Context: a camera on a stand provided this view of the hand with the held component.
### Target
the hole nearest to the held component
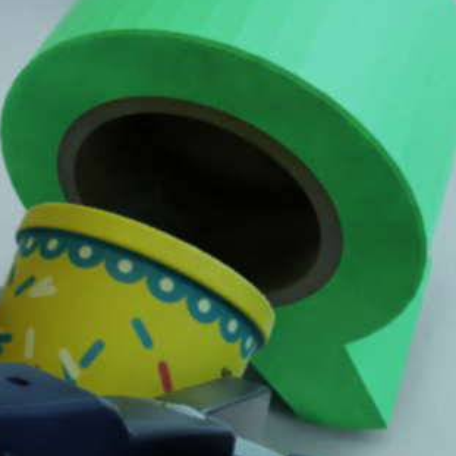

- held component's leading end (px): (144,268)
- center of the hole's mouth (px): (189,210)
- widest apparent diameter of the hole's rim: 262 px
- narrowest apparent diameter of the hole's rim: 160 px
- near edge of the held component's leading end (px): (166,231)
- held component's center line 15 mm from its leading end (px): (111,345)
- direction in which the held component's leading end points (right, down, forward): [0.43, -0.84, 0.34]
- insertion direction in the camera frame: [0.47, -0.65, 0.60]
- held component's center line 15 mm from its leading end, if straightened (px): (110,334)
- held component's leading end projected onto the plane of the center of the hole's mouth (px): (179,202)
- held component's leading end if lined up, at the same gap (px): (155,277)
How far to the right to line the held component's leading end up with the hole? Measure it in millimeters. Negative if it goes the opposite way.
2.4
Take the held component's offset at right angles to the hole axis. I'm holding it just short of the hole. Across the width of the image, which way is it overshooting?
To the left.
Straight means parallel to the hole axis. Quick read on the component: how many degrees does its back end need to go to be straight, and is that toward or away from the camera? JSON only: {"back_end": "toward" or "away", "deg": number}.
{"back_end": "toward", "deg": 18}
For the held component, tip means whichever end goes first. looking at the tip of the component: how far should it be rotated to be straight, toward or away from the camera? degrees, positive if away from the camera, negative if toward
+18°
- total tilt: 18°
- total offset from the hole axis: 2.5 mm
